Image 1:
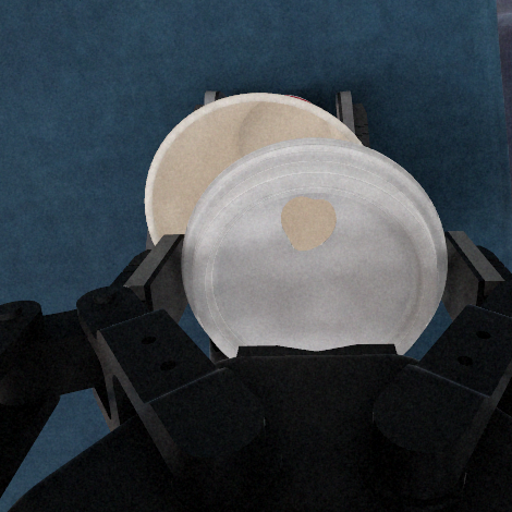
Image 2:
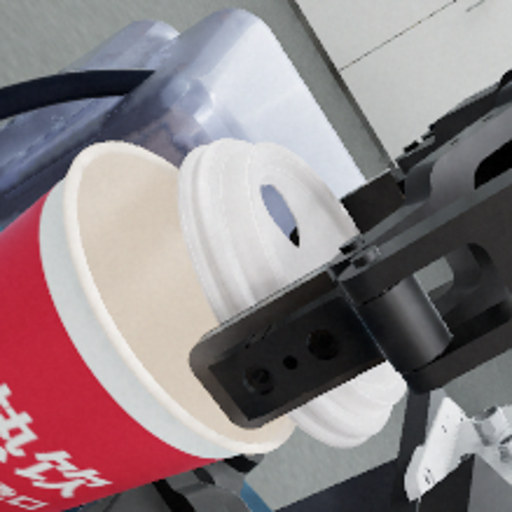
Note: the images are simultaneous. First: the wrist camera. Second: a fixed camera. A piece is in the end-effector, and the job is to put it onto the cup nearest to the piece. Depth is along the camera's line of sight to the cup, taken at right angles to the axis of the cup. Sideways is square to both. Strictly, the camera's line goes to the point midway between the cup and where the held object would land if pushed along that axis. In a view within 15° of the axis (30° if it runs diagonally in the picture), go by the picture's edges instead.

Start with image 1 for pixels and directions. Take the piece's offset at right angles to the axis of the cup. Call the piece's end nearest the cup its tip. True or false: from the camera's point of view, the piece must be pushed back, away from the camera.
False
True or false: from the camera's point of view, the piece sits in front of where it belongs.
False
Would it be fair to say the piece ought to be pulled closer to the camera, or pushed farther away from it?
pulled
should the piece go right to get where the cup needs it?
no
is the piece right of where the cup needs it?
yes
